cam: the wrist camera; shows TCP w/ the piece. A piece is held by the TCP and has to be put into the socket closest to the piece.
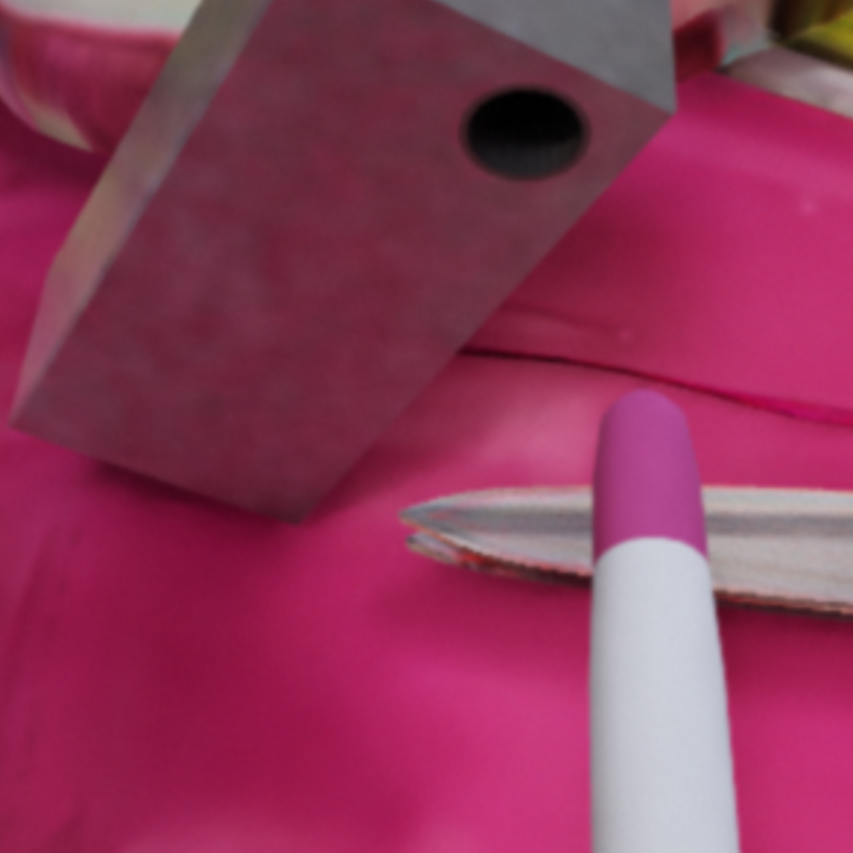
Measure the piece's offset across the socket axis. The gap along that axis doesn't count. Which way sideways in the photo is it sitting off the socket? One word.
right
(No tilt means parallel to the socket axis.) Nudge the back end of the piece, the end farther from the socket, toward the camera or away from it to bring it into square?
Away from it
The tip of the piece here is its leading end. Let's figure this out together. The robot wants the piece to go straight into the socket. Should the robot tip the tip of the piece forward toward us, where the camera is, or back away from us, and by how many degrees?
Forward toward us, 7 degrees.
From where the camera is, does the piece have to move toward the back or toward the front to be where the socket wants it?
front
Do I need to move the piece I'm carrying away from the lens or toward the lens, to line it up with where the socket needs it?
I need to move it toward the lens.
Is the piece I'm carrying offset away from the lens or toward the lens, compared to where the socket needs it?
It's offset away from the lens.
